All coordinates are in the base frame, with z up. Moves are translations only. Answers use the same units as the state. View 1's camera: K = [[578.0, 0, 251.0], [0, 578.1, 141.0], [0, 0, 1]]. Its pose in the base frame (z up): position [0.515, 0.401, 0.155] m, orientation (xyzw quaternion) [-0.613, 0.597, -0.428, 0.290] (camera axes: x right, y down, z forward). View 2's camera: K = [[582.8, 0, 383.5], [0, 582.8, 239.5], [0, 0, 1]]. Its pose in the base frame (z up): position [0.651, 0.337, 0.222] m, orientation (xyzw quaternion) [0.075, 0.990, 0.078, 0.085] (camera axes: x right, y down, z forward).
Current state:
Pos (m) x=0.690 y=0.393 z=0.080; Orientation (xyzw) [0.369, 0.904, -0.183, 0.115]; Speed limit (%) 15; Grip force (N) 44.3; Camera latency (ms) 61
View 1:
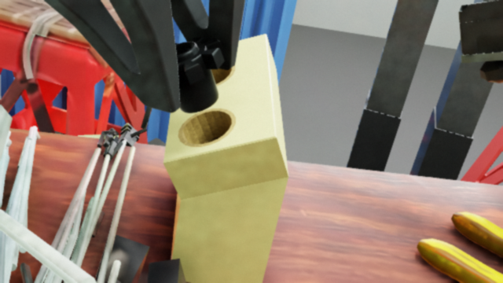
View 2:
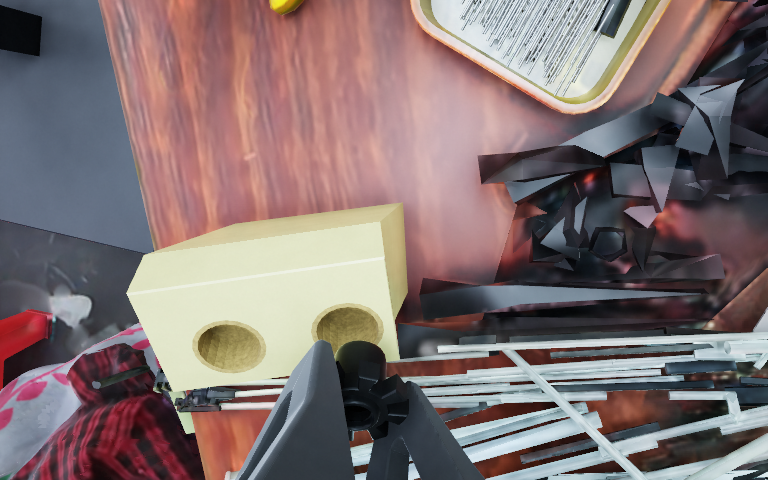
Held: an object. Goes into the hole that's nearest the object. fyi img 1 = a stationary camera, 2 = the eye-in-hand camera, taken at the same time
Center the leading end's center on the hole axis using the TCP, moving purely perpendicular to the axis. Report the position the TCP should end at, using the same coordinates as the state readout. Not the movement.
x=0.694 y=0.395 z=0.080

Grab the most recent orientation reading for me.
[0.369, 0.904, -0.183, 0.115]

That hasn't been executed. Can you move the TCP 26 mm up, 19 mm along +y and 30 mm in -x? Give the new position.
x=0.660 y=0.412 z=0.106
